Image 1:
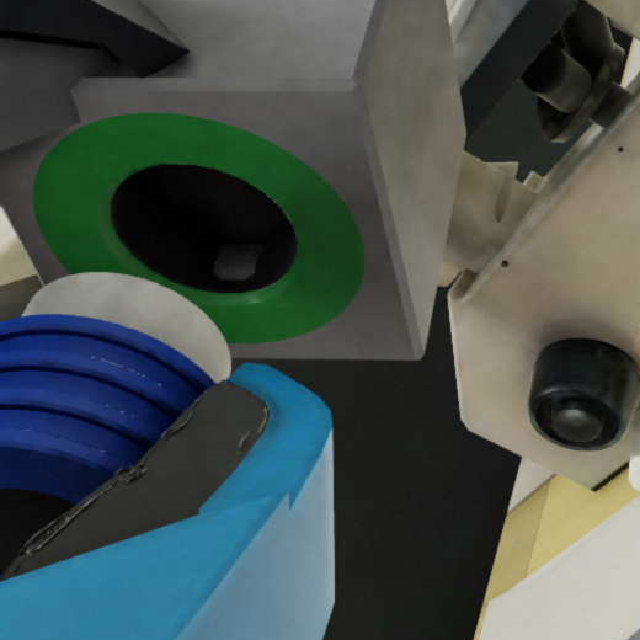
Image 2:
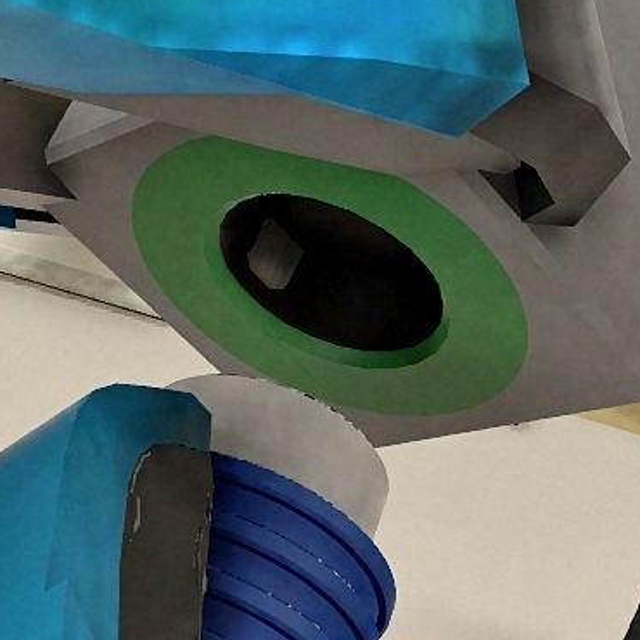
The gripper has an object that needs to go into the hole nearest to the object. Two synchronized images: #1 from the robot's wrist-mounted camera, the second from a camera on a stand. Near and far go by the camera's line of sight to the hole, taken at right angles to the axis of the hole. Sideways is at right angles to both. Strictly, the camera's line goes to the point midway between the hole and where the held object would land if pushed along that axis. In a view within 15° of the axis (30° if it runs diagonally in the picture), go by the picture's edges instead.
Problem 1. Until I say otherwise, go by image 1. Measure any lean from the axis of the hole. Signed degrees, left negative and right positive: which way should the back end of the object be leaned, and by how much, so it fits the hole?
+3°

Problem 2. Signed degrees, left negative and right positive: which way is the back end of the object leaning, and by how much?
-3°

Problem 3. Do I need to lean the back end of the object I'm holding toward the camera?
No.

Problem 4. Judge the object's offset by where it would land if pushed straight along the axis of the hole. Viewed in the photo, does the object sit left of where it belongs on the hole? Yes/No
Yes

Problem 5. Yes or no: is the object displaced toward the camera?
Yes

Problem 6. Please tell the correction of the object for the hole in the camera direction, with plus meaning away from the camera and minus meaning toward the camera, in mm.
+5 mm
